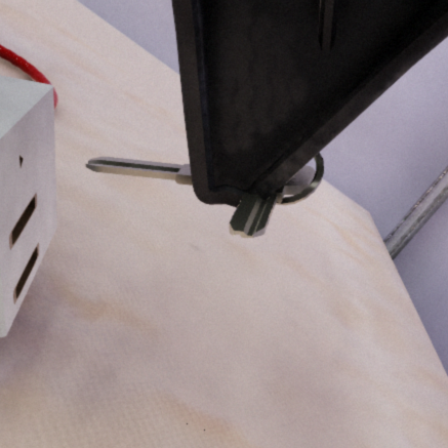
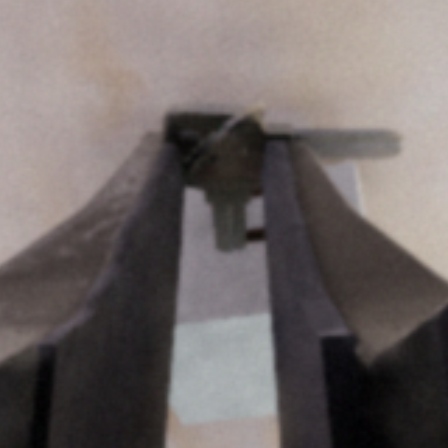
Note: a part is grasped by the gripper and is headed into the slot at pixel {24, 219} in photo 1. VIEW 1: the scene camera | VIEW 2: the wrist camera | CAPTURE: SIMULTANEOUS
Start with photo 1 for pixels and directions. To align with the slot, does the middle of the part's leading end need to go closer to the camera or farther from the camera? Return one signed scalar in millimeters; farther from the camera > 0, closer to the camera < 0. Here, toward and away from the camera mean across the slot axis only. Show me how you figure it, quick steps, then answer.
Photo 1: leading end at [88, 163], slot at [24, 219]
Photo 2: leading end at [230, 249], slot at [278, 231]
Let g be the gap along the axis, d the offset away from photo 1's camera, and s the offset downward in photo 1
s ≈ -12.5 mm
In photo 1 it looks 10.5 mm out along the axis: 0.98 g + 0.21 d + 0.01 s = 10.5
In photo 2 it looks -9.8 mm across the axis (right is positive): -0.82 d + 0.58 s = -9.8
Solving: g = 10.2 mm, d = 3.1 mm
So: -3.1
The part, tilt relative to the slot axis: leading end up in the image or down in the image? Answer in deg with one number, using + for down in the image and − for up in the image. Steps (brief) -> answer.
Leading end at [88, 163]
30 mm back along its center line: [237, 179]
If it were straight, that would be at [237, 184]
The difference has a component of 3.8 px up in the image
At about 4.69 px/mm, that's 3.8 / 4.69 = 0.8 mm
Its rear end leans asin(0.8 / 30) = 2° that way, so its leading end points down in the image
So: 2
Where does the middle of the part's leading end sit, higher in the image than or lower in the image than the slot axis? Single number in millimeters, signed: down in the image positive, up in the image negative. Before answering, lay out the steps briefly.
Leading end at [88, 163], slot at [24, 219]
Gap along the axis ≈ 10.2 mm
Pushed straight in, it lands at [31, 155]
Its miss has a component of 64.5 px up in the image
Scale that way ≈ 5.17 px/mm
Offset = 64.5 / 5.17 = 12.5 mm
So: -12.5
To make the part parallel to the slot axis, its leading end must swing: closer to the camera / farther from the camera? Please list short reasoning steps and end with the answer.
If it were straight, the part would be seen about 83° from end-on
It's seen about 70° from end-on
Its rear end leans 83 - 70 = 13° closer to the camera, so its leading end points farther from the camera
So: closer
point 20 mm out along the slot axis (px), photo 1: [135, 231]
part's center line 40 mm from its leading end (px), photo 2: [224, 124]
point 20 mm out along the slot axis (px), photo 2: [259, 170]
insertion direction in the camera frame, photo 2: [0.18, 0.64, 0.75]
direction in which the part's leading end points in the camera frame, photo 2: [-0.03, 0.56, 0.83]
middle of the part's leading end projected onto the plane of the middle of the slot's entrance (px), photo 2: [242, 278]
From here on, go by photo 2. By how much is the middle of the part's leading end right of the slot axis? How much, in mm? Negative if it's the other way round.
-10.1
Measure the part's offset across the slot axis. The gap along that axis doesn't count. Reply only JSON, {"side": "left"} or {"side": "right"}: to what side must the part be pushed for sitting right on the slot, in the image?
{"side": "right"}
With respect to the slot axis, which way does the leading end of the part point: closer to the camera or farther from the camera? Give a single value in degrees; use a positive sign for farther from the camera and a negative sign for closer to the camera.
9
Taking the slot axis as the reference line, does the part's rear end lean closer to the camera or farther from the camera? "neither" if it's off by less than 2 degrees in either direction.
closer
